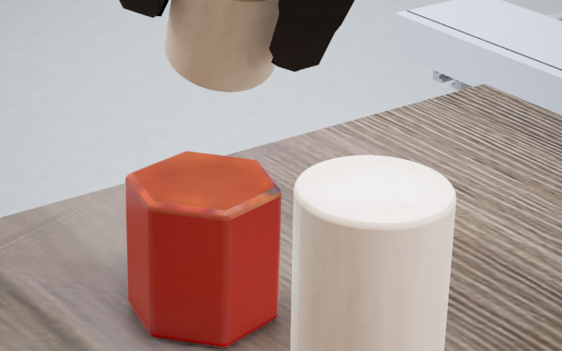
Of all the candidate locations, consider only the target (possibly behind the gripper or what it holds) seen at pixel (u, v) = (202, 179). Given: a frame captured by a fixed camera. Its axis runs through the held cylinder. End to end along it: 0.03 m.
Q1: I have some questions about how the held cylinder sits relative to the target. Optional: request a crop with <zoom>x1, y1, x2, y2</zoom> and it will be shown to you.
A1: <zoom>30, 0, 350, 320</zoom>
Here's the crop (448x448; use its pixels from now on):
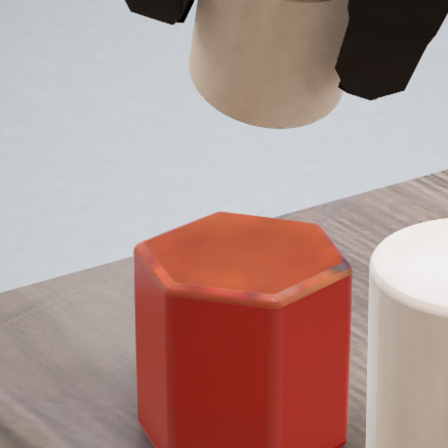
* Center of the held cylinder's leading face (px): (266, 74)
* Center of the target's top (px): (241, 251)
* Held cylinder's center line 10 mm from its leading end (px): (275, 33)
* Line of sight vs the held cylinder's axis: 48°
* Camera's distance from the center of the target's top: 35.4 cm
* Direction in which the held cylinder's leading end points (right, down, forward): [-0.19, 0.67, 0.72]
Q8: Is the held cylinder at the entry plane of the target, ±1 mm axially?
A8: No
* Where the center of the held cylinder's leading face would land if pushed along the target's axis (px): (264, 254)
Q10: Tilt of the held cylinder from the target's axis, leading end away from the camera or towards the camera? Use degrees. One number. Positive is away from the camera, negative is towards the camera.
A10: +23
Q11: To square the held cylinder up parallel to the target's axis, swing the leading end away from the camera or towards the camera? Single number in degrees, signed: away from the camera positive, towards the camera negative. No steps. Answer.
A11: -23
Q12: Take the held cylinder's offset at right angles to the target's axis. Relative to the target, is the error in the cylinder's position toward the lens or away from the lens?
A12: Toward the lens
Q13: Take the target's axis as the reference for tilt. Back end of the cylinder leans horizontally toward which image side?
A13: Right
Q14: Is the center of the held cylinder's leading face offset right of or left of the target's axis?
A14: Right
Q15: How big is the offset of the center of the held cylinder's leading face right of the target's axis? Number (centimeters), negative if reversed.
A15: +0.44
